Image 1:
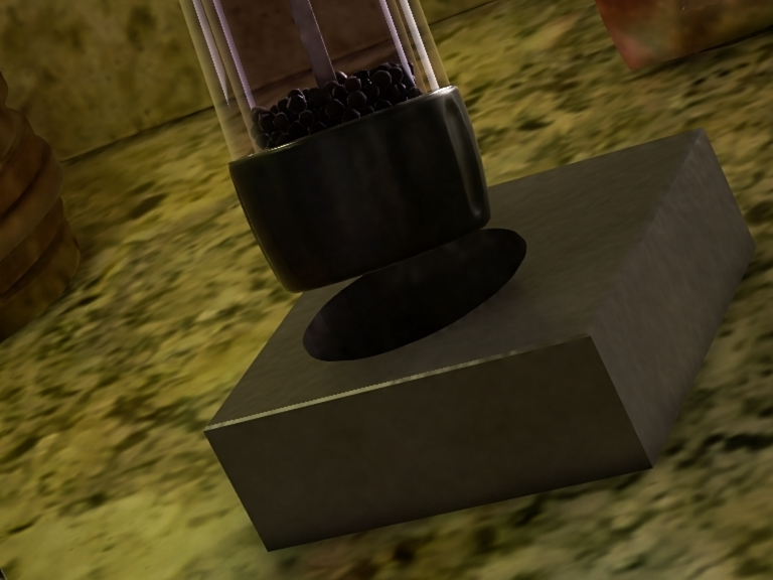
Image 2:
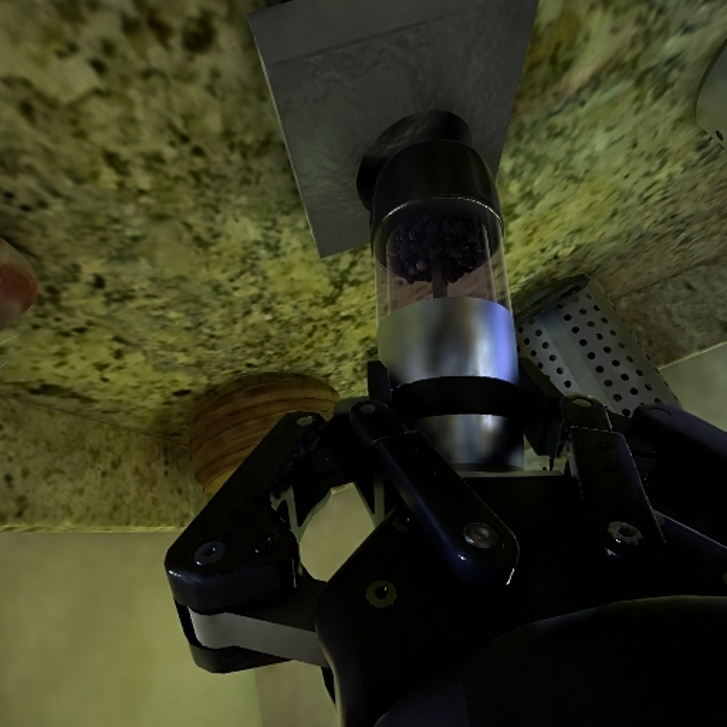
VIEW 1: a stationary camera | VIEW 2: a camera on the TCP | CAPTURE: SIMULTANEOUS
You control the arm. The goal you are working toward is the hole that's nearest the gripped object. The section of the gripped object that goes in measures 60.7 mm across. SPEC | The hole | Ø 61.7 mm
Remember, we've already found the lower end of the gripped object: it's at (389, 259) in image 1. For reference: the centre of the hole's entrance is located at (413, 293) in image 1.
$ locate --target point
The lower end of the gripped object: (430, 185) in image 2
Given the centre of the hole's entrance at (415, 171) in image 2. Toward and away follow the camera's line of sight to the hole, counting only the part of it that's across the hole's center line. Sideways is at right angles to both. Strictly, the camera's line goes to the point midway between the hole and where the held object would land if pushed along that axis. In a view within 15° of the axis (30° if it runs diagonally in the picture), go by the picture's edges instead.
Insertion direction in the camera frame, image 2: [-0.29, -0.86, 0.42]
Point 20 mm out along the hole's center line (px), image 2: (429, 199)
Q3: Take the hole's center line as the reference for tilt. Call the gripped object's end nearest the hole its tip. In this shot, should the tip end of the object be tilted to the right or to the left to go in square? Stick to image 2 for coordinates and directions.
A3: It should be tilted to the left.
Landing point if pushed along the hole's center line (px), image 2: (422, 169)
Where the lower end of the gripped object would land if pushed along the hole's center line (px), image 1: (409, 300)
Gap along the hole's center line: 12.0 mm
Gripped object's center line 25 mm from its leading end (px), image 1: (356, 164)
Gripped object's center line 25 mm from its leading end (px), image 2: (434, 226)
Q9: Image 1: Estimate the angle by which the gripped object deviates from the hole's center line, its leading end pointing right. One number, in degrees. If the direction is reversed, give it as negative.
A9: -6.9
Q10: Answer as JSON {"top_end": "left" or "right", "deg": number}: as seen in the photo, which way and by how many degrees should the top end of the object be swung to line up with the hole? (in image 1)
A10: {"top_end": "left", "deg": 6.9}
